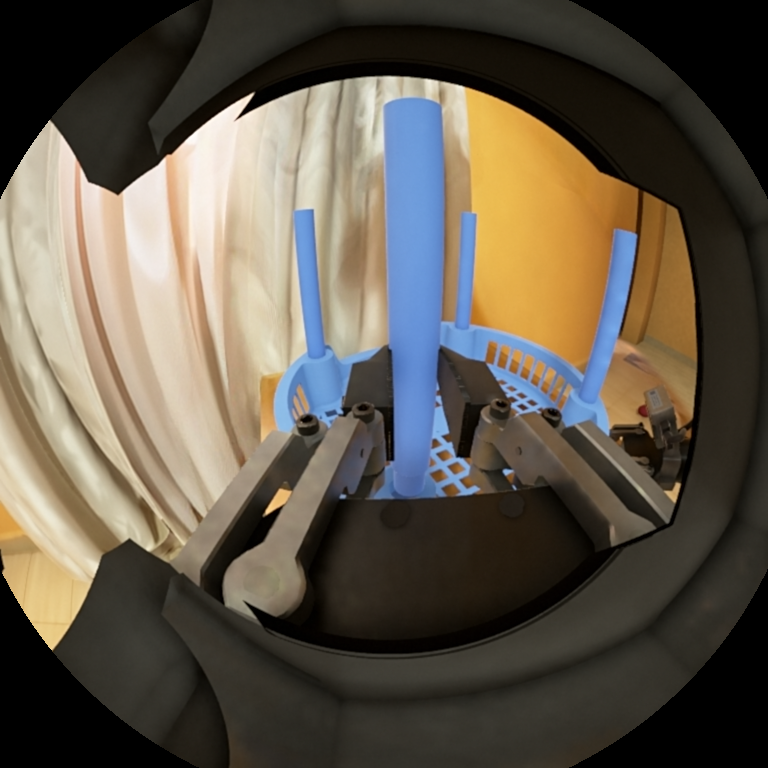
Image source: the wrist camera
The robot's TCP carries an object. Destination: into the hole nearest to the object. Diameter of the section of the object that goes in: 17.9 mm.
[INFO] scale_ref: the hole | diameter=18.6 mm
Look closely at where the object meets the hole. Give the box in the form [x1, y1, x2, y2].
[330, 380, 490, 540]
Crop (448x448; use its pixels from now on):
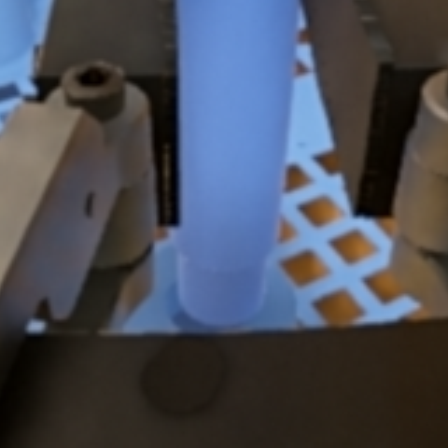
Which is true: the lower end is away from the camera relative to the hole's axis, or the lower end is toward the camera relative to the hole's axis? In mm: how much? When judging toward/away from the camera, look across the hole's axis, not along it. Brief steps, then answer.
Lower end at (221, 295), hole at (207, 302)
Gap along the axis ≈ 5.0 mm
Pushed straight in, it lands at (220, 310)
Its miss has a component of 6.9 px toward the camera
Scale that way ≈ 3.54 px/mm
Offset = 6.9 / 3.54 = 1.9 mm
Answer: toward, 1.9 mm
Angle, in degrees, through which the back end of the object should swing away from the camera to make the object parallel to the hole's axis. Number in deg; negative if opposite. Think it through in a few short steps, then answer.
If it were straight, the object would be seen about 40° from end-on
It's seen about 39° from end-on
Its back end leans 40 - 39 = 1° toward the camera, so its lower end points away from the camera
Answer: +1
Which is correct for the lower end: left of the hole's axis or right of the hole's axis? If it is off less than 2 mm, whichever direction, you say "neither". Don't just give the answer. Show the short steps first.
Lower end at (221, 295), hole at (207, 302)
Gap along the axis ≈ 5.0 mm
Pushed straight in, it lands at (220, 310)
Its miss has a component of 13.4 px right
Scale that way ≈ 4.63 px/mm
Offset = 13.4 / 4.63 = 2.9 mm
Answer: right
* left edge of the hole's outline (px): (164, 300)
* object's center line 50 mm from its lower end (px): (229, 110)
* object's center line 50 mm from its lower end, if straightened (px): (232, 109)
